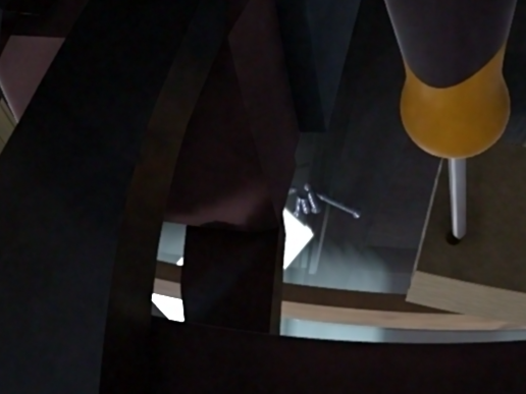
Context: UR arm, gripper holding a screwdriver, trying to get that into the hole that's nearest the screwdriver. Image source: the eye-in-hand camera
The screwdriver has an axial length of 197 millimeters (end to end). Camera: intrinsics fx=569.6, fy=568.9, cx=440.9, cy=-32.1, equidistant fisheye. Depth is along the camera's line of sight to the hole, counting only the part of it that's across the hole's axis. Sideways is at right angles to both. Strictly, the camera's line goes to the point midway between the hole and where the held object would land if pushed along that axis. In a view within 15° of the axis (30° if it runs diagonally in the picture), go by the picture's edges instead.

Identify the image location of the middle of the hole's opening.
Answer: [453, 237]
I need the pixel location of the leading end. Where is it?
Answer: [459, 236]
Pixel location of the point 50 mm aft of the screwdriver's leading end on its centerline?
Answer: [458, 181]
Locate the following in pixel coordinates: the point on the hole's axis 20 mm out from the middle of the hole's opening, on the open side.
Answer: [461, 220]
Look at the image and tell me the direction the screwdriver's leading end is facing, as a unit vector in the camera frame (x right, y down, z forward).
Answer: [0.03, 0.75, 0.66]
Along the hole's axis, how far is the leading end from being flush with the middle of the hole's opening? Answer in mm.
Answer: 1.7 mm
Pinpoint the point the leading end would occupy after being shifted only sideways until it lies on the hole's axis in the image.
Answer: [454, 236]
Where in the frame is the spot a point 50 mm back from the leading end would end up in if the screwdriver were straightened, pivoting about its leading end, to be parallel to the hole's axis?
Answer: [483, 185]
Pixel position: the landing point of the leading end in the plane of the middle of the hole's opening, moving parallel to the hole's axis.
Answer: [458, 238]
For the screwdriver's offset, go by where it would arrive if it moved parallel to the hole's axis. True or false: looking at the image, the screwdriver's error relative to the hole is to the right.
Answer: True
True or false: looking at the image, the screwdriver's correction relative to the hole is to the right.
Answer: False
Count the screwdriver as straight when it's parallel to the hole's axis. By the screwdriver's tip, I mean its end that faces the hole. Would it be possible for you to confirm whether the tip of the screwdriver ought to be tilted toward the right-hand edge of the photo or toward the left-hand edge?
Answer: It ought to be tilted toward the left-hand edge.
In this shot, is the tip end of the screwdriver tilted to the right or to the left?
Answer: It's tilted to the right.
